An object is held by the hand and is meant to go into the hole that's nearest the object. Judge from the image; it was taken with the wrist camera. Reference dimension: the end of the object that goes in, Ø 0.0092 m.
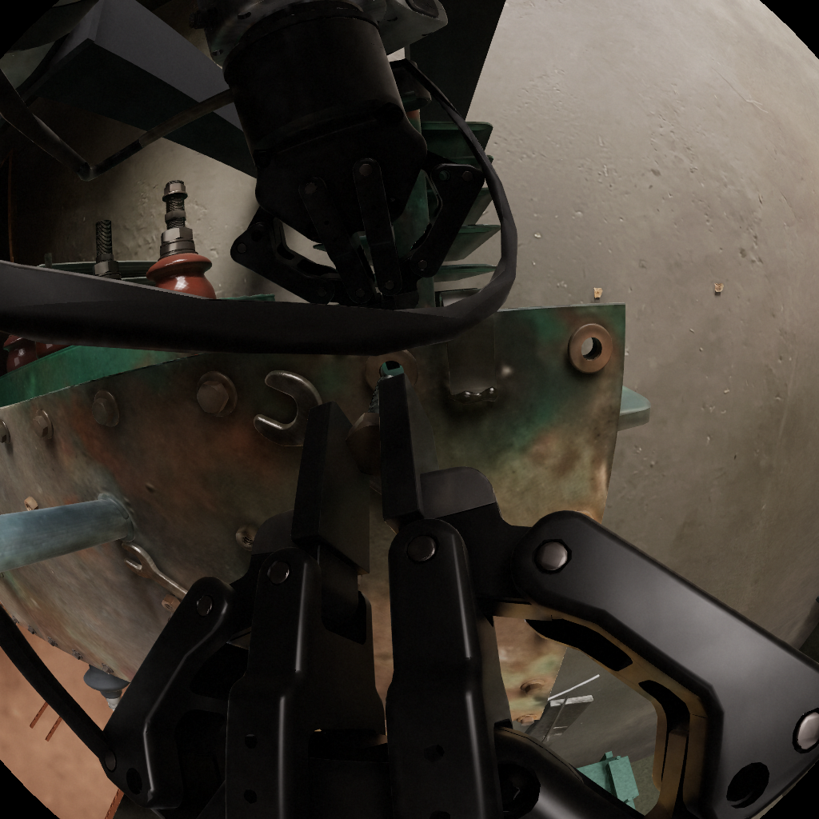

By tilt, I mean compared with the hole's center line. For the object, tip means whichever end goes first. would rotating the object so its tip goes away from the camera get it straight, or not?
yes
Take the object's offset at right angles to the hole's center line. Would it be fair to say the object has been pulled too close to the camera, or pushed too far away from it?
pulled
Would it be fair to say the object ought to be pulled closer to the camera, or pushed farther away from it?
pushed
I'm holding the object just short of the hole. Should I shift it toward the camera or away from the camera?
I should shift it away from the camera.
